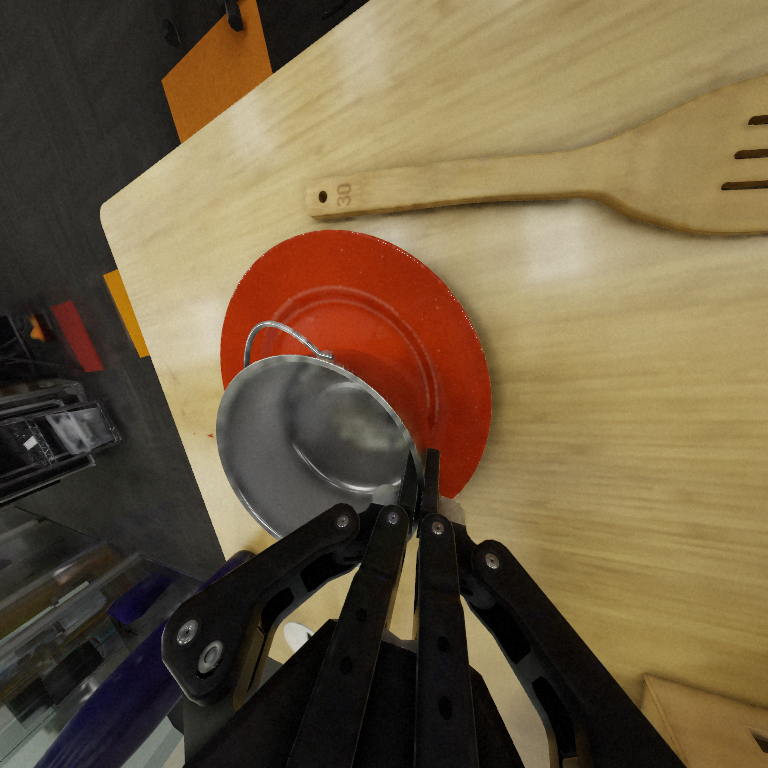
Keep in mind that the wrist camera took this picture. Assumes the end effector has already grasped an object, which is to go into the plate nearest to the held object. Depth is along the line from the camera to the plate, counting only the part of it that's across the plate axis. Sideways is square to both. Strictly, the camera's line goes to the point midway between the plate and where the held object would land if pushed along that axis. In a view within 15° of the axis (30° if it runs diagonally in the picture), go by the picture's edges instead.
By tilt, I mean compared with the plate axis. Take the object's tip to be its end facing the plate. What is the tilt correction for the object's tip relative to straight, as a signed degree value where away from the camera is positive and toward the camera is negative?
-3°
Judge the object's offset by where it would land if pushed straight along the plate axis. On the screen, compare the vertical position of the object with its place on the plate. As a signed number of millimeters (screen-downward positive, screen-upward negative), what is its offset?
+27.3 mm
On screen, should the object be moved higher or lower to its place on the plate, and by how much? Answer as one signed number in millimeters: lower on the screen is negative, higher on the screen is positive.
+27.3 mm
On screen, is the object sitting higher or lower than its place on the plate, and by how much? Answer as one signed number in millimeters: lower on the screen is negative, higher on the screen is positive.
-27.3 mm
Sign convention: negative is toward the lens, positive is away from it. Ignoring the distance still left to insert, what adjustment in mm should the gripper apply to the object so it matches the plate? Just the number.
24.2
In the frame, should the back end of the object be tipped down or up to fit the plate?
up
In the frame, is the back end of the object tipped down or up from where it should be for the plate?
down
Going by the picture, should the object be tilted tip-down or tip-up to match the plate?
tip-down
